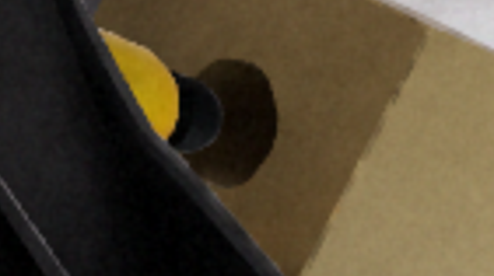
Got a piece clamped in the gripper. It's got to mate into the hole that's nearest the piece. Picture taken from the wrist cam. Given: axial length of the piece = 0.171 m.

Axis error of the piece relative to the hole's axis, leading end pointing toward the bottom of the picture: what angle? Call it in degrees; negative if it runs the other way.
-2.5

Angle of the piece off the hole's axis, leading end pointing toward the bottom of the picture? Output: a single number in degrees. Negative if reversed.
-2.5

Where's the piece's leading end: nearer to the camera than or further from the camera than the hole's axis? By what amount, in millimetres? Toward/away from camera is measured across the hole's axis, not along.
7.3 mm nearer

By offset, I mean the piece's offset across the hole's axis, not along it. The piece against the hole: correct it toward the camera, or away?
away

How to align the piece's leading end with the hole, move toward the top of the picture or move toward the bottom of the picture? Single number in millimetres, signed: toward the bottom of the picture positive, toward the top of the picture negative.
-0.5

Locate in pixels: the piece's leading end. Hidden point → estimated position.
(203, 118)

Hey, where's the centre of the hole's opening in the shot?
(225, 121)

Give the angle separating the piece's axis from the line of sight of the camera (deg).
42.7

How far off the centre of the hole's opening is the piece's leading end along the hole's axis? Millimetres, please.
12.9 mm

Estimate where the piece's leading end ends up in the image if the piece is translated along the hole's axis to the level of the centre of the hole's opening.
(256, 133)
